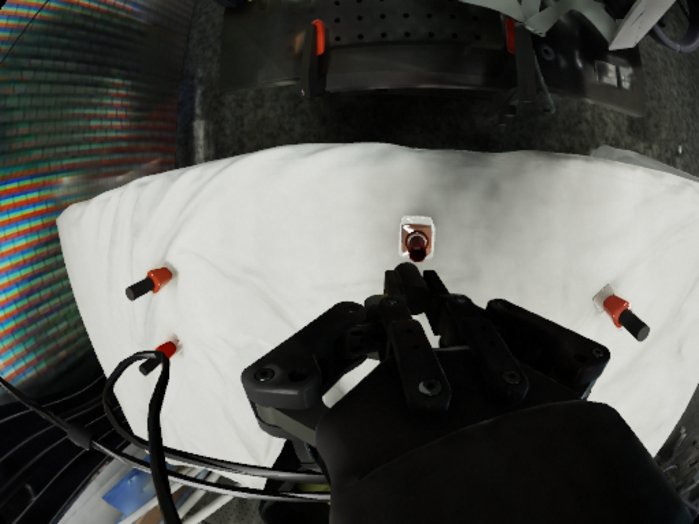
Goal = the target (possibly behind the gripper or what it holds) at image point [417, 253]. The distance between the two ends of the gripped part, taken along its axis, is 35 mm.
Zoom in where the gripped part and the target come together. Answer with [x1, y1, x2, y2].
[330, 200, 470, 340]
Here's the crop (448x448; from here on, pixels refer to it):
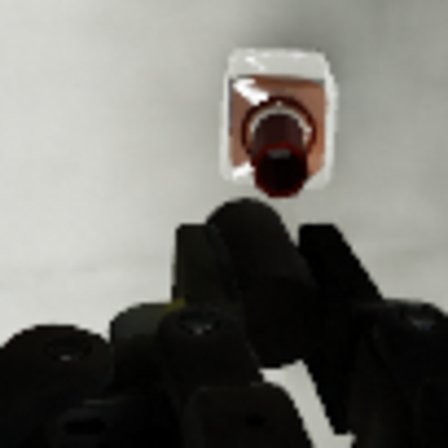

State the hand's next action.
Swing the gripped part's rear end 11° to the left and 4° toward the viewer, pivoting on its leading end. Move the gripped part 7.4 mm to the right and 8.0 mm toward the viewer. Then guide it straight on.

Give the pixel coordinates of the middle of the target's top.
(280, 170)

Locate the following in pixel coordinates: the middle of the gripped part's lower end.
(242, 238)

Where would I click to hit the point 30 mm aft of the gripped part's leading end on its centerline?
(272, 311)

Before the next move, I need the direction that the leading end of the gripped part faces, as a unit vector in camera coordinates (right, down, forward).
[0.01, -0.36, 0.93]

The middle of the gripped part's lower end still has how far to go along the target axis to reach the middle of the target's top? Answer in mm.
Unclear from this far: roughly 15 to 36 mm. A closer look would help.

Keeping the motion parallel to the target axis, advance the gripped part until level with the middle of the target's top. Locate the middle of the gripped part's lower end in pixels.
(244, 206)

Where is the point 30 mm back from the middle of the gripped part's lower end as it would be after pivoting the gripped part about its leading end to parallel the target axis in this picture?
(237, 302)

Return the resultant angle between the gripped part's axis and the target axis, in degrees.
12°
